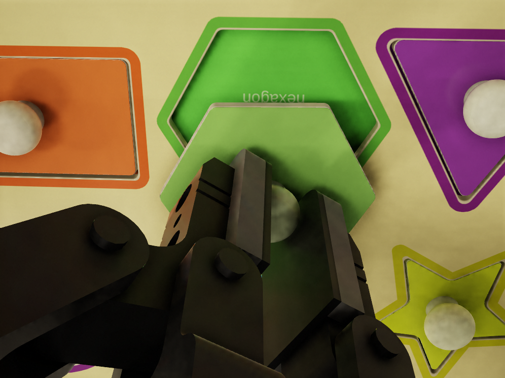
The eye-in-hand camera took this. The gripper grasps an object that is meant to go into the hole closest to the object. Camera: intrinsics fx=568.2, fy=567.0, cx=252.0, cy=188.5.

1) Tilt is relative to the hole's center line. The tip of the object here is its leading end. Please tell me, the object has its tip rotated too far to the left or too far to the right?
Too far to the left.

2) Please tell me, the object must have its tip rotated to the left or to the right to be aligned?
To the right.

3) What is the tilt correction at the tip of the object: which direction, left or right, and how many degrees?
Right, 4°

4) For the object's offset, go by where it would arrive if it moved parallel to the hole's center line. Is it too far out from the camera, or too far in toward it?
Too far out from the camera, 12.9 mm.
